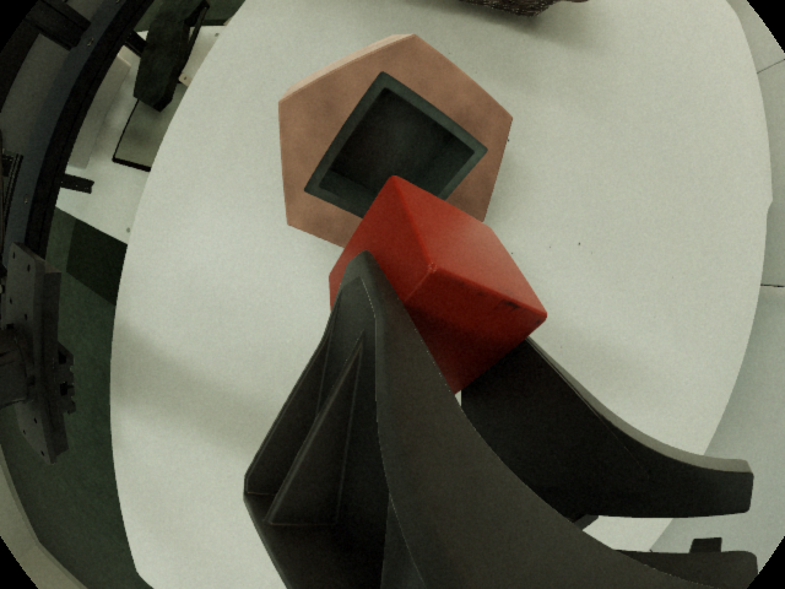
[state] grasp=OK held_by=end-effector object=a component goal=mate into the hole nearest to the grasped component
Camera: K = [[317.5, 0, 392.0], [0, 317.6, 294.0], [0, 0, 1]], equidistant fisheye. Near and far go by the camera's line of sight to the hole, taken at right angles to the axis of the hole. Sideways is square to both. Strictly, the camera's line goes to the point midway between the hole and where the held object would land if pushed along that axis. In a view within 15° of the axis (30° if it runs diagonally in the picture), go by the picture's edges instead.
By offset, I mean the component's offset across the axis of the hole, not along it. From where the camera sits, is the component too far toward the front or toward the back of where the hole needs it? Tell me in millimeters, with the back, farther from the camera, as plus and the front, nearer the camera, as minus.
+22 mm

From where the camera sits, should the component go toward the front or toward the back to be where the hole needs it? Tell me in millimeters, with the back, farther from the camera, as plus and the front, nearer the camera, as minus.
-22 mm

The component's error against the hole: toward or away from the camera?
Away

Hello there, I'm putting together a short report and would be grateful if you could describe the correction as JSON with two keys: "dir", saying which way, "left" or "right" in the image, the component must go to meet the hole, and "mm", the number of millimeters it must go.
{"dir": "right", "mm": 9}

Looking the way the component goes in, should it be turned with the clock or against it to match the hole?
With it
